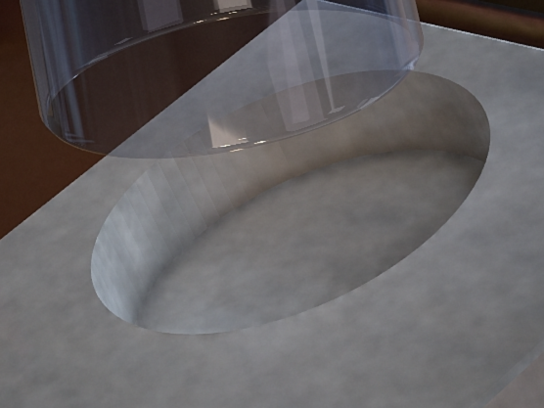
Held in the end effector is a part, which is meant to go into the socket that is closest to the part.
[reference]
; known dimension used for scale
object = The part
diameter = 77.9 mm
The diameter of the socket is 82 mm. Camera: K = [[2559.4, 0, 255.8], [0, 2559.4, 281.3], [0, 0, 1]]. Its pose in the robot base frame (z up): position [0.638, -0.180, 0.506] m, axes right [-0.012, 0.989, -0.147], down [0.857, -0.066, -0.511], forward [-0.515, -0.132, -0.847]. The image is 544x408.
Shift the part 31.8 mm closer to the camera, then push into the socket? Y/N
No. Tilt the part's back end 13° left and 6° closer to the camera, pivoting on its leading end. Then make that move, and push it straight in.
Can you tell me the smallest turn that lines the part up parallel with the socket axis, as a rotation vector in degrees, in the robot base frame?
[9, 9, 6]
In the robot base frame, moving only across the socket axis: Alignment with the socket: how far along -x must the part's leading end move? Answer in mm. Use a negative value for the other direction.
-26.9
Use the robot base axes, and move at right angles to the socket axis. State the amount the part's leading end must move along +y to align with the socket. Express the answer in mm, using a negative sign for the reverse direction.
+9.1
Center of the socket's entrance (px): (287, 195)
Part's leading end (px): (232, 80)
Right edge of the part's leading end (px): (419, 36)
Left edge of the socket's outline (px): (93, 285)
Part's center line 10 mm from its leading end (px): (222, 33)
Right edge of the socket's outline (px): (481, 105)
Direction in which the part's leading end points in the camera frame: [0.18, 0.89, 0.42]
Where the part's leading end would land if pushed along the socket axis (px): (253, 125)
